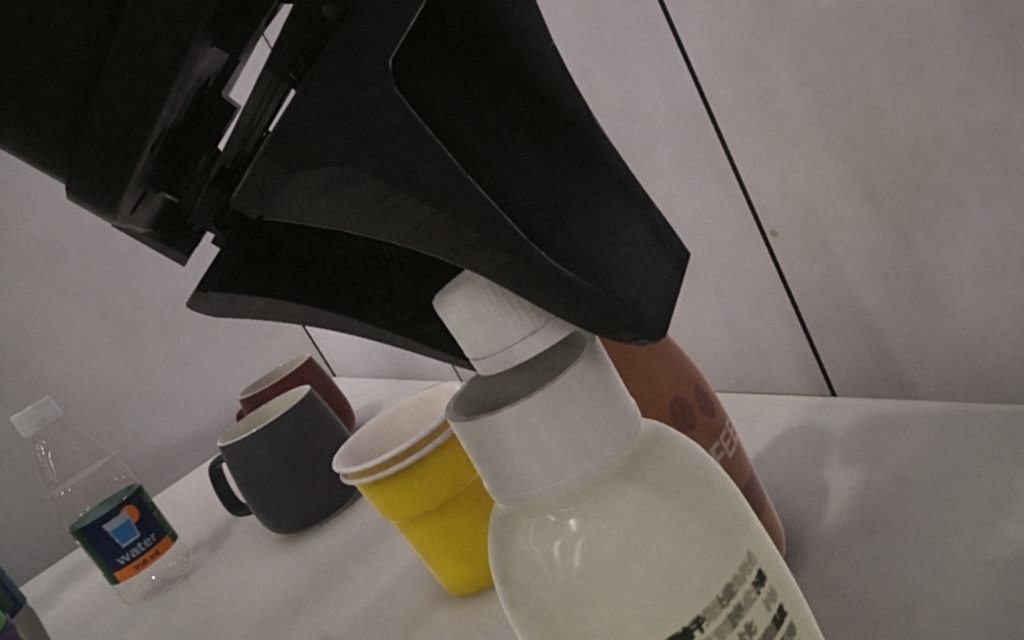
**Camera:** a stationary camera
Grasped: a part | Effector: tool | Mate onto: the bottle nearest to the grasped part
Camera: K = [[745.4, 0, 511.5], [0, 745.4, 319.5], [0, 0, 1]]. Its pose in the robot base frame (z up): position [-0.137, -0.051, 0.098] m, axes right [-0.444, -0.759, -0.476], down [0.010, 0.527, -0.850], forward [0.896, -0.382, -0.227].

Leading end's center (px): (557, 317)
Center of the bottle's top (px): (519, 372)
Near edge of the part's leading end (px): (570, 333)
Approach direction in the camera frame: [0.48, 0.85, 0.23]
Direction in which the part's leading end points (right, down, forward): [0.57, 0.81, 0.16]
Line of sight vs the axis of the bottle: 73°
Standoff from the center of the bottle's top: 4.1 mm
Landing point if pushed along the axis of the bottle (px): (566, 334)

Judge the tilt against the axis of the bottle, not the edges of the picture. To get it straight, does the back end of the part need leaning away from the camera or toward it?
Toward the camera

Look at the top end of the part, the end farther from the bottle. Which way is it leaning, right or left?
Left

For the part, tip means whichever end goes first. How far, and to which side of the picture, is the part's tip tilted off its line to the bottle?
6° to the right

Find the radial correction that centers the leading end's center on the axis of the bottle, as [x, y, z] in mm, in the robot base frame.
[-1.7, 13.7, 0.0]

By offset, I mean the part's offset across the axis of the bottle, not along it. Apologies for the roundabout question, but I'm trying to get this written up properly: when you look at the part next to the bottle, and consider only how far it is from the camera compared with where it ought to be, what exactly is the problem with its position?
It's too far from the camera

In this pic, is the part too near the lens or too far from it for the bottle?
Too far

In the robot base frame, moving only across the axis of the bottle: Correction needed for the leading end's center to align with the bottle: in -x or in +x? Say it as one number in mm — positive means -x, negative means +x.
1.7

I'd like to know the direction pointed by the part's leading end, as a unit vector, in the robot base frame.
[-0.10, -0.06, -0.99]

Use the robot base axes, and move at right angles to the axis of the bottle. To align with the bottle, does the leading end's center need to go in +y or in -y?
+y
